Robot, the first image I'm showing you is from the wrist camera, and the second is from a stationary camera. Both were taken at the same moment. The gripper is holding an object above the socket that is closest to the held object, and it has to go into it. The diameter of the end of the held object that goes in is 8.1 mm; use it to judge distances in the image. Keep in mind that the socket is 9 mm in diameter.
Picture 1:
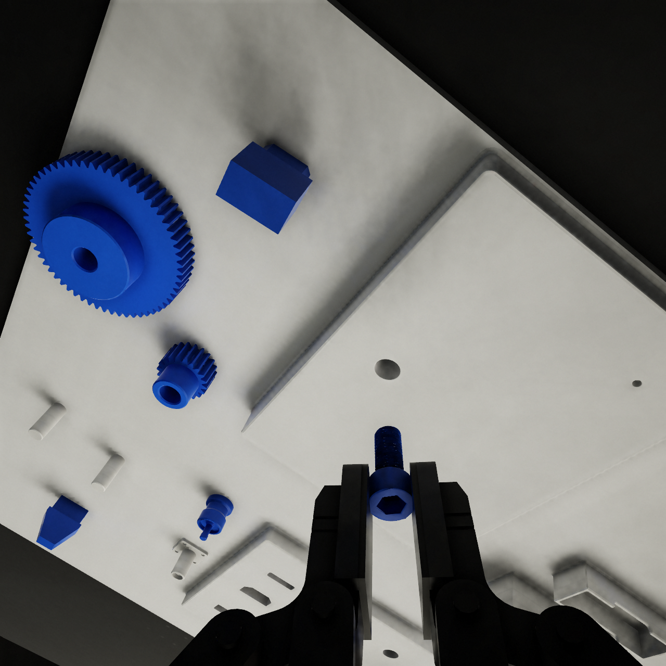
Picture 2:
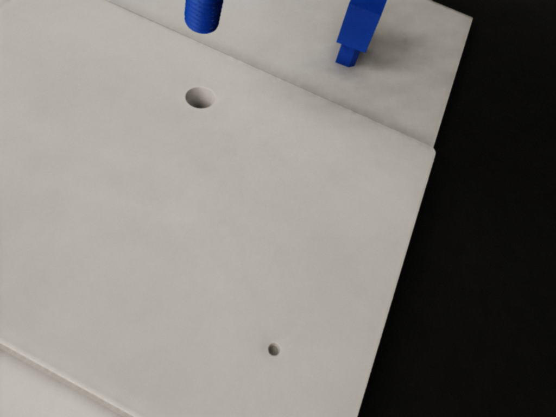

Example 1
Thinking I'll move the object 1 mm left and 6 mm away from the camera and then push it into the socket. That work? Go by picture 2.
Not yet. Tilt the object's tail end 7° left and 12° away from the camera, pivoting on its leading end. Then make that move, and slide it straight in.
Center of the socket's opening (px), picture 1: (387, 369)
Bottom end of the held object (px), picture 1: (387, 435)
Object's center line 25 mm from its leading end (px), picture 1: (390, 496)
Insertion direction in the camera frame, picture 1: [0.26, -0.58, 0.78]
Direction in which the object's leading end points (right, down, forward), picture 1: [0.05, -0.51, 0.86]
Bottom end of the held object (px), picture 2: (201, 20)
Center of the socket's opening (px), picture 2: (200, 97)
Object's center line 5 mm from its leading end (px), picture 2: (204, 3)
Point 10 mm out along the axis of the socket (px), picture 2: (200, 71)
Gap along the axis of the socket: 31 mm
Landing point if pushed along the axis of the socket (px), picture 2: (202, 111)
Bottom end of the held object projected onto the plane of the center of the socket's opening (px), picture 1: (404, 371)
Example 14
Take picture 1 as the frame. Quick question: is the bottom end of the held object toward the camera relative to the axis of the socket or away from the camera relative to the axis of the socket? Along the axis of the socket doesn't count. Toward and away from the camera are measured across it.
Toward
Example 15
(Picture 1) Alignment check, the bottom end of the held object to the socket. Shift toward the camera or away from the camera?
Away
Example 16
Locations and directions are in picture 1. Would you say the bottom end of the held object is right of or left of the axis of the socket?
Right
